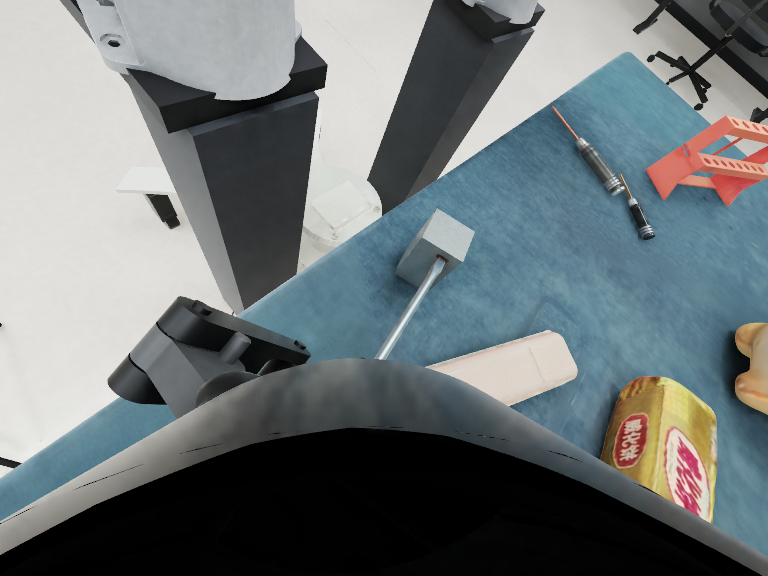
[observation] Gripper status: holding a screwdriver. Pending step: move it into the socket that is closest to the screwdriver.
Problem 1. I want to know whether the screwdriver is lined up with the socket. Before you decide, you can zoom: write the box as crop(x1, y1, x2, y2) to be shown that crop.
crop(400, 230, 500, 330)
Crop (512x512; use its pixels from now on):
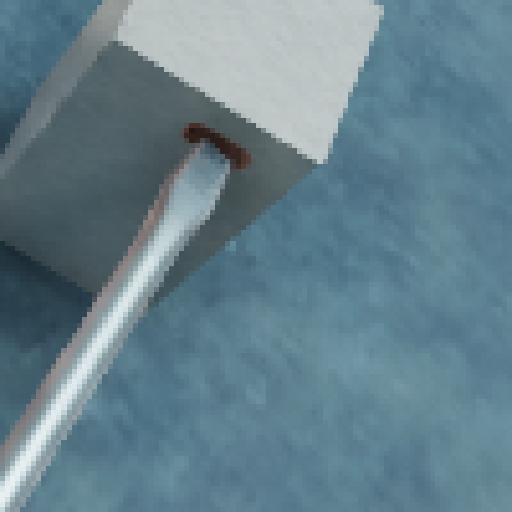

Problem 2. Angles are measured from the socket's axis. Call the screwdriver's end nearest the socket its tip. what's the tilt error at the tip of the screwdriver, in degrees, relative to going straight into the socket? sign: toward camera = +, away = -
-8°

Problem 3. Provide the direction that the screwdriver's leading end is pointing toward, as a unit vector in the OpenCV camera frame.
[0.48, -0.66, 0.57]

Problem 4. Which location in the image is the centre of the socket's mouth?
(216, 146)

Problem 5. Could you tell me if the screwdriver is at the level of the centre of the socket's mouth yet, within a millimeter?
yes

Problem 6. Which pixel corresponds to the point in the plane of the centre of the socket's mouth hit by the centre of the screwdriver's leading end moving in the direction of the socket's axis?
(218, 148)

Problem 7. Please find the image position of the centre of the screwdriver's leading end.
(216, 151)

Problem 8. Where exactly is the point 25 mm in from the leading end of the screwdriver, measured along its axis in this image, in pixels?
(149, 261)

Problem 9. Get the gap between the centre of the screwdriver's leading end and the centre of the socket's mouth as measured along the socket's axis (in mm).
1

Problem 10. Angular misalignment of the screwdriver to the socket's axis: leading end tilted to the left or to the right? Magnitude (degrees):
5° right
